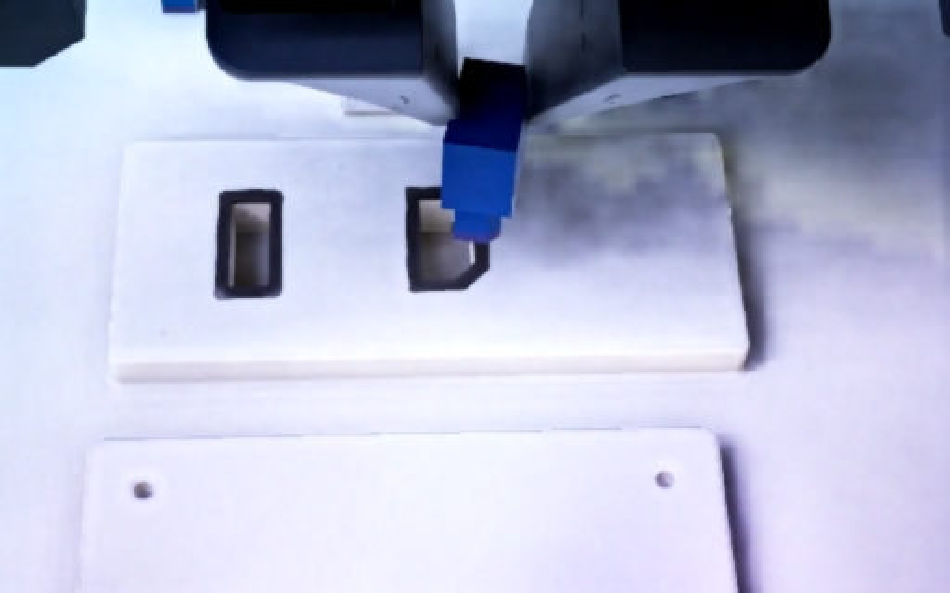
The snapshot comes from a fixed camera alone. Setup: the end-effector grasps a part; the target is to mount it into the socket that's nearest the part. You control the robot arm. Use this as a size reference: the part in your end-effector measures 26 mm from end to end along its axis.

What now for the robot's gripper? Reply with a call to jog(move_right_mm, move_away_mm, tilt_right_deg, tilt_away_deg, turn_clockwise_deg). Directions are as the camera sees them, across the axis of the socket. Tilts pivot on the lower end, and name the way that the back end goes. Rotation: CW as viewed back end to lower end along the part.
jog(-6.2, 5.0, 1, -8, 0)
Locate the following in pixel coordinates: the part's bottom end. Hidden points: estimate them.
[483, 207]
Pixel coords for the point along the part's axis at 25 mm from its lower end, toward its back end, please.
[488, 107]
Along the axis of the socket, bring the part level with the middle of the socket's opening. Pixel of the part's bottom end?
[478, 262]
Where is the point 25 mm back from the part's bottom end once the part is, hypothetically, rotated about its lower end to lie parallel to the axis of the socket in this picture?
[489, 122]
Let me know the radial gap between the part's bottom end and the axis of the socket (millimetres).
8 mm
